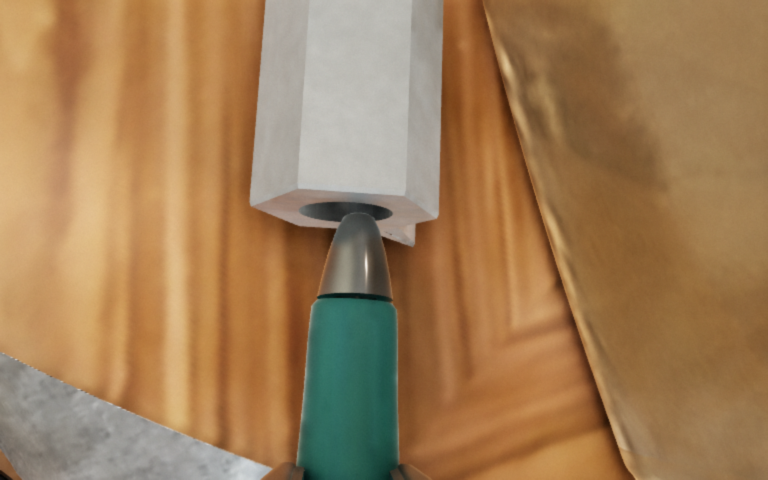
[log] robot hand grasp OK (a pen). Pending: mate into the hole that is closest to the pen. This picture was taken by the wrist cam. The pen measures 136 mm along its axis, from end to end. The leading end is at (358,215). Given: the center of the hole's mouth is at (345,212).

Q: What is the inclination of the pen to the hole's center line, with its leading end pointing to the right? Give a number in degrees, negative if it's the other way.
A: 0
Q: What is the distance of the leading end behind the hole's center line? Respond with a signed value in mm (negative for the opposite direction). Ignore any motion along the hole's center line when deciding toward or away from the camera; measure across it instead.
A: -4.1
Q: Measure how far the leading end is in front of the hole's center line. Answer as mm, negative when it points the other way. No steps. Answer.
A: 4.1
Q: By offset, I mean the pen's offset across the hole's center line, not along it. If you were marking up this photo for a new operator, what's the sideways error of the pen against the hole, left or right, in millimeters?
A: Right, 1.7 mm
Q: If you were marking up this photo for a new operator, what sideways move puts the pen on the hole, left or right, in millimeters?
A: Left, 1.7 mm
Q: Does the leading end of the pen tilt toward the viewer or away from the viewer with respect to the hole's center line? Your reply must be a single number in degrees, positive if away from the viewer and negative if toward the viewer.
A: 4
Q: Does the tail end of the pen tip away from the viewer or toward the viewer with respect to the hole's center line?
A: Toward
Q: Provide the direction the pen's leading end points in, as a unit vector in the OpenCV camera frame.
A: [0.03, -0.97, 0.25]
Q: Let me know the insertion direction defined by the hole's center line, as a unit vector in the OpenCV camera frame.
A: [0.04, -0.98, 0.19]
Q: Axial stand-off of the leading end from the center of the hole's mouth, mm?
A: 1.2 mm
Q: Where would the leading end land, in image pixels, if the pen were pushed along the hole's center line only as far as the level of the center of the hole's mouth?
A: (359,205)
